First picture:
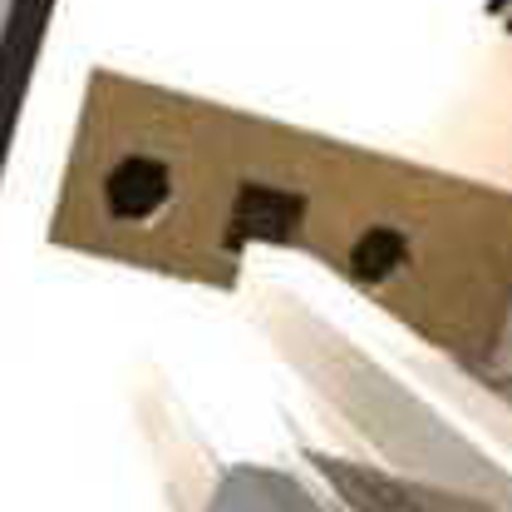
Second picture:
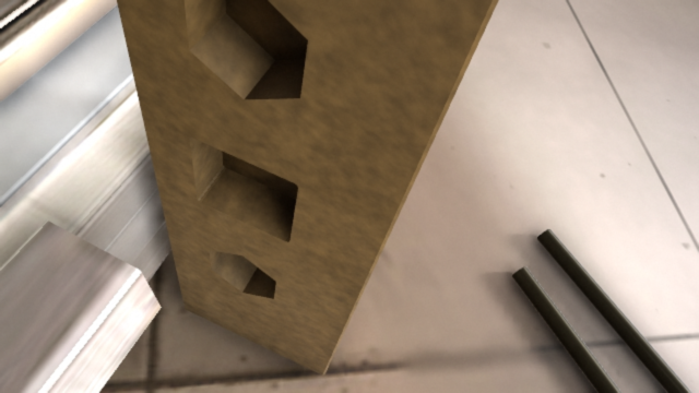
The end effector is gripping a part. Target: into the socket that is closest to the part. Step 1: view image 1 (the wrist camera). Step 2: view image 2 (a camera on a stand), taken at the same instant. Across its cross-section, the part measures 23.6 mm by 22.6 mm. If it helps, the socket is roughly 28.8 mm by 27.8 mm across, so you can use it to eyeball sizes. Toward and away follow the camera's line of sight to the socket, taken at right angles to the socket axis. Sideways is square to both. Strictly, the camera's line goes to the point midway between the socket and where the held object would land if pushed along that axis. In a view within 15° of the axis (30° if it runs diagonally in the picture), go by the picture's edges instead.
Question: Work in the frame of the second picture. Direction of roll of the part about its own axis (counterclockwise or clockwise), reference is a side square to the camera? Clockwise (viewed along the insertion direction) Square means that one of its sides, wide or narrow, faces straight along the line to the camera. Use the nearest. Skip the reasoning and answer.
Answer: Counterclockwise
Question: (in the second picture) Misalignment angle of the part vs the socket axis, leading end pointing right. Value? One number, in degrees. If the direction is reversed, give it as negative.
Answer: 1
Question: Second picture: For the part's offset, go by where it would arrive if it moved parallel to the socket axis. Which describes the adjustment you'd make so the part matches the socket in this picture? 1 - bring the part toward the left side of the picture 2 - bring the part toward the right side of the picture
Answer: 2
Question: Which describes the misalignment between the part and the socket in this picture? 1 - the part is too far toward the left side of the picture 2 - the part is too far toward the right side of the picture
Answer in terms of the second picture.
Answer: 1
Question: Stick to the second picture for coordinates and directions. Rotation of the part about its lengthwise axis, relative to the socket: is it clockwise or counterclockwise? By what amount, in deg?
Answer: Counterclockwise, 2°
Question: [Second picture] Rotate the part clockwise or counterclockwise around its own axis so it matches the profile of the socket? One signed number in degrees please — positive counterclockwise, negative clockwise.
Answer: -2
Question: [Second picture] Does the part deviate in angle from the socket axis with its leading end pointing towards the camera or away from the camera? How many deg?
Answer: Towards, 5°
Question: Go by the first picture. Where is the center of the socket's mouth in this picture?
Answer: (264, 226)
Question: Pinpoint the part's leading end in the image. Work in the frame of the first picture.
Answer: (269, 282)
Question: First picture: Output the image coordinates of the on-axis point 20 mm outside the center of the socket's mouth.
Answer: (278, 234)
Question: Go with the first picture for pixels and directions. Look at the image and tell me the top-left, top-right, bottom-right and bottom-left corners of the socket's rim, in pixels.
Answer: (240, 177), (310, 198), (287, 273), (218, 254)
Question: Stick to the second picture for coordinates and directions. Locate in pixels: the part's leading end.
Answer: (107, 266)
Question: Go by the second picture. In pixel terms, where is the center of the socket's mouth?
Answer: (243, 193)
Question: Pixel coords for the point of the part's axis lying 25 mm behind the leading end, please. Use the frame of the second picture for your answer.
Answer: (21, 369)
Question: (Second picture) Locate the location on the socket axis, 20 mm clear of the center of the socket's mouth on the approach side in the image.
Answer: (200, 255)
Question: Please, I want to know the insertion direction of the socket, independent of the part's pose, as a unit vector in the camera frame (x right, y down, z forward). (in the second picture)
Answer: [0.38, -0.72, 0.58]
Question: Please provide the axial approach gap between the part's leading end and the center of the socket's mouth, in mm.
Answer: 32.6 mm
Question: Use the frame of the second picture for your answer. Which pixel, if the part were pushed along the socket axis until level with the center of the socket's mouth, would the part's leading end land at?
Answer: (189, 164)
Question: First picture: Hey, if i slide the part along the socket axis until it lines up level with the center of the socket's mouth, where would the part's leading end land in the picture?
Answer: (247, 265)
